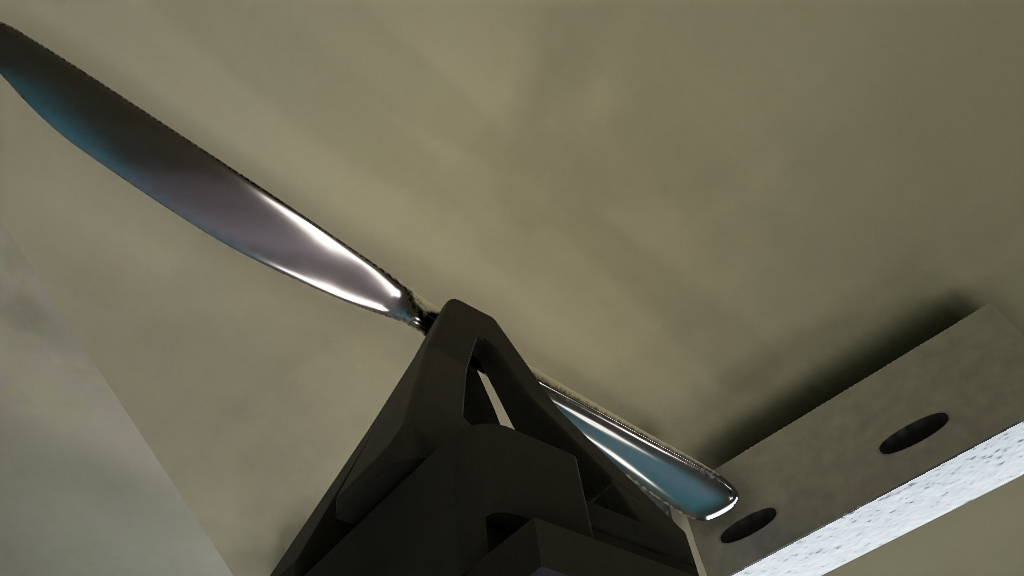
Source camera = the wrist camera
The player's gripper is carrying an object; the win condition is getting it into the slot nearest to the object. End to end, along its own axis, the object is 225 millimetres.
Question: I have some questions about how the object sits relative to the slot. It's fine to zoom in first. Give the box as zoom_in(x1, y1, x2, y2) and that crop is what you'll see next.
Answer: zoom_in(520, 316, 780, 576)
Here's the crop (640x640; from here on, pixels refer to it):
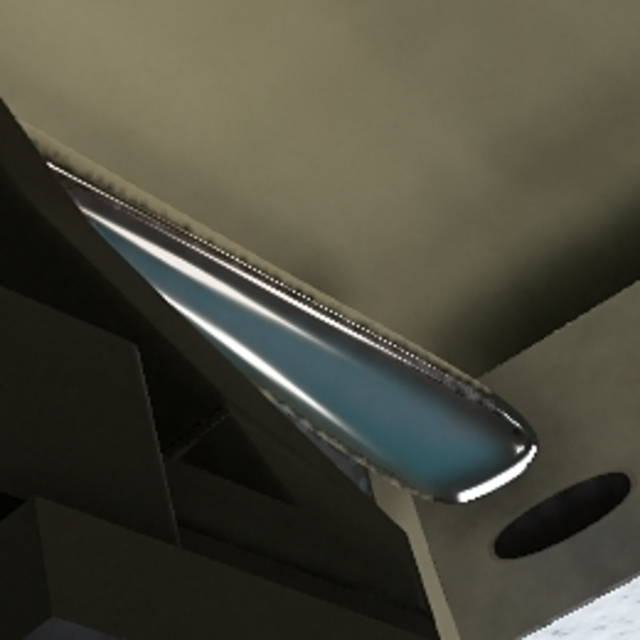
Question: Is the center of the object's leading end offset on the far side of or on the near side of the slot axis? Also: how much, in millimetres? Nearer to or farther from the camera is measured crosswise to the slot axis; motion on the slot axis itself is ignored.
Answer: 6 mm to the far side
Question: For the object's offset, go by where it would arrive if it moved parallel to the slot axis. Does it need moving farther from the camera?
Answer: No.
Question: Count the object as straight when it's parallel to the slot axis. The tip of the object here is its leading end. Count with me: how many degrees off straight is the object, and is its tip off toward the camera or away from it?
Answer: 13 degrees, toward the camera.
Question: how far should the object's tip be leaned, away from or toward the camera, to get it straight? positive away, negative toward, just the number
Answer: +13°
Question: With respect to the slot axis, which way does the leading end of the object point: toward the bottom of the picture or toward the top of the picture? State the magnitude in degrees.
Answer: 0°
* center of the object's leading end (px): (504, 478)
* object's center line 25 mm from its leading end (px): (358, 385)
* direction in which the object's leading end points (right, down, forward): [0.79, 0.54, 0.30]
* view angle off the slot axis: 34°
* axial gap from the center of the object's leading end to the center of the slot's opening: 5 mm
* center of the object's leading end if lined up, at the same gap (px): (537, 501)
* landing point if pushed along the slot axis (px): (527, 493)
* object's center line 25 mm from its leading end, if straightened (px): (388, 404)
